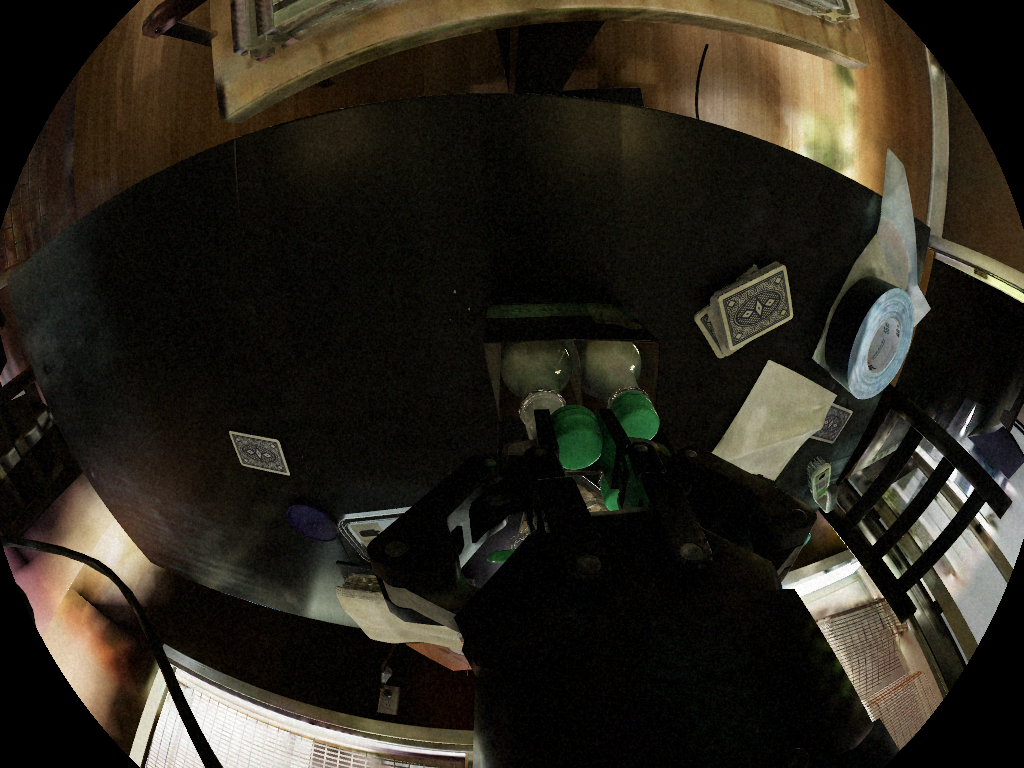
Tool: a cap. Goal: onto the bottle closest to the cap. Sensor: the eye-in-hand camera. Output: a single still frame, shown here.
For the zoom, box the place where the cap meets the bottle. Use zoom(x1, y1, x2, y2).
zoom(500, 350, 650, 500)
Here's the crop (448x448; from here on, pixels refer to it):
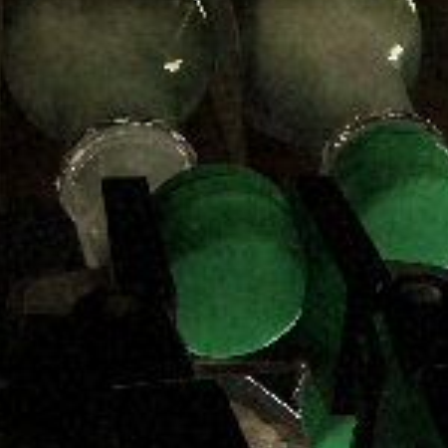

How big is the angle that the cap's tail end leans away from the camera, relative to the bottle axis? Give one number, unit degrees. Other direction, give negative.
0

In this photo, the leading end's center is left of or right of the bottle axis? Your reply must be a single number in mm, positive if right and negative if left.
+13

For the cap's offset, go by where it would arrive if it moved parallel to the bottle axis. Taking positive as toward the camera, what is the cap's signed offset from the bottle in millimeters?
+7 mm

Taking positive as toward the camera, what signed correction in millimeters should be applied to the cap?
-7 mm
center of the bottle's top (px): (137, 236)
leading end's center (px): (212, 227)
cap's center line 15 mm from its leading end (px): (226, 286)
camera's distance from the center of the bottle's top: 19.1 cm
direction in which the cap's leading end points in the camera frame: [-0.02, -0.50, 0.87]
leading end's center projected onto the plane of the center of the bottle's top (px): (203, 191)
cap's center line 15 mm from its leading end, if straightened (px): (226, 286)
